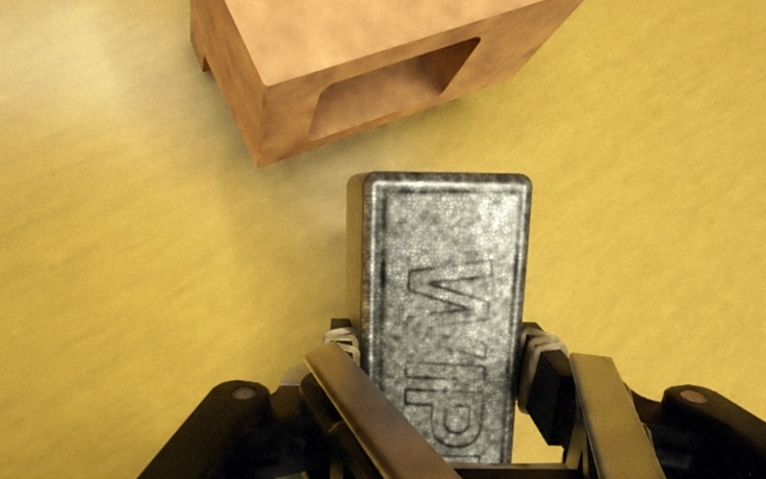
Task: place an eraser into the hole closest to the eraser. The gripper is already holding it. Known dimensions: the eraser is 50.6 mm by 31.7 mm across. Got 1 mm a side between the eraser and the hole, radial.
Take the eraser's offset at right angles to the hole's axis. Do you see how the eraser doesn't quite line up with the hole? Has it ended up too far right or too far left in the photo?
It's ended up too far right.
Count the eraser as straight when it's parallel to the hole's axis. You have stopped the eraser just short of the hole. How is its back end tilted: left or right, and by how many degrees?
Left, 28°
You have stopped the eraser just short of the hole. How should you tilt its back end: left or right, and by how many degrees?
Right, 28°
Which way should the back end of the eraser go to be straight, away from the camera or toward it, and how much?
Toward the camera, 9 degrees.
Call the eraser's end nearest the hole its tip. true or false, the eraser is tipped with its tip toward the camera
true
